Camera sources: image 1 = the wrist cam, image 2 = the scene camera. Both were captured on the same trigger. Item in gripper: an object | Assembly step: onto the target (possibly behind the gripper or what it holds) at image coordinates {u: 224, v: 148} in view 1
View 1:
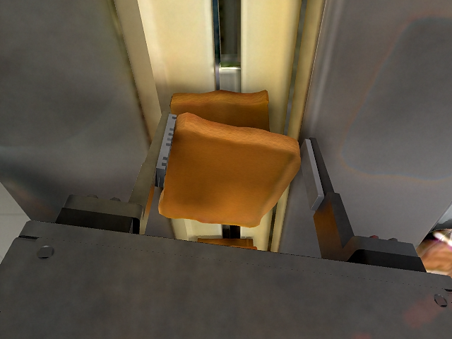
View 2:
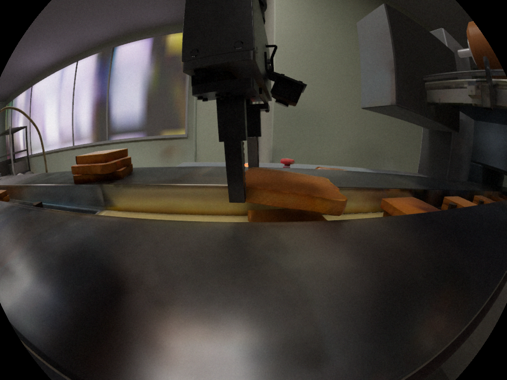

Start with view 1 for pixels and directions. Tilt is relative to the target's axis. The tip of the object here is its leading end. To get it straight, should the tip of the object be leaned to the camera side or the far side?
Lean it 3° to the far side.
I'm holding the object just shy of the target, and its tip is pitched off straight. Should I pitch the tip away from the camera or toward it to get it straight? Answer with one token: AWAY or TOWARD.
AWAY
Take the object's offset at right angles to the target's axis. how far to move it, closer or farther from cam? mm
farther, 5 mm
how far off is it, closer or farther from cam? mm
closer, 5 mm
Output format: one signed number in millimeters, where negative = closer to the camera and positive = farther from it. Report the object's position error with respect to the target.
-5
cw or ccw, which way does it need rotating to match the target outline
ccw
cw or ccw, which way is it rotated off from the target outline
cw
